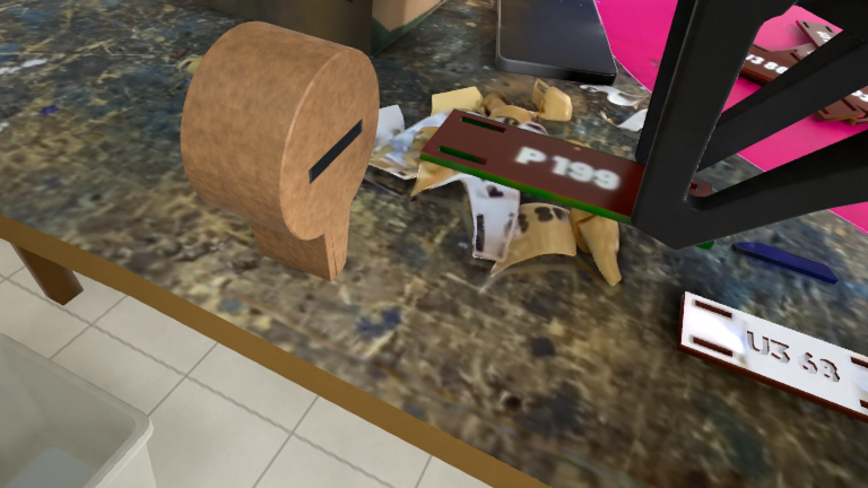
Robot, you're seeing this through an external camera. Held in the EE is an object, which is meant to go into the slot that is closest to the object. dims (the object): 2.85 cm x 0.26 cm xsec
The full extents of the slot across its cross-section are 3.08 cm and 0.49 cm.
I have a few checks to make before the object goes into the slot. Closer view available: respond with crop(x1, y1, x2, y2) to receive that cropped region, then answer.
crop(300, 0, 780, 480)
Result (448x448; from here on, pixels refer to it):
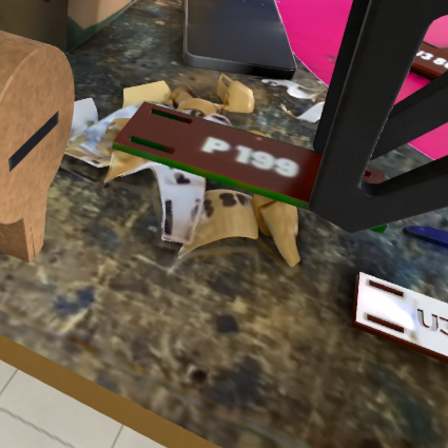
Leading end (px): [129, 123]
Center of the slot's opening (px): [35, 139]
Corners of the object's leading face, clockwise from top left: [144, 101], [143, 108], [111, 148], [112, 141]
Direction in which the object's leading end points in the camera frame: [-0.93, -0.32, 0.20]
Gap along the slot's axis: 29.0 mm
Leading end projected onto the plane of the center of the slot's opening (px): [49, 98]
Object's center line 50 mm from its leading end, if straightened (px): [280, 171]
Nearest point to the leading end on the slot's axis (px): [114, 165]

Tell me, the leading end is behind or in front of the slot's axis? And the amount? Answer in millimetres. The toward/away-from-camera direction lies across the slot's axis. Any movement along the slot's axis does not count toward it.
Behind, 1.6 mm

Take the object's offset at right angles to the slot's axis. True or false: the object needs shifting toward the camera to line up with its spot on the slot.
True
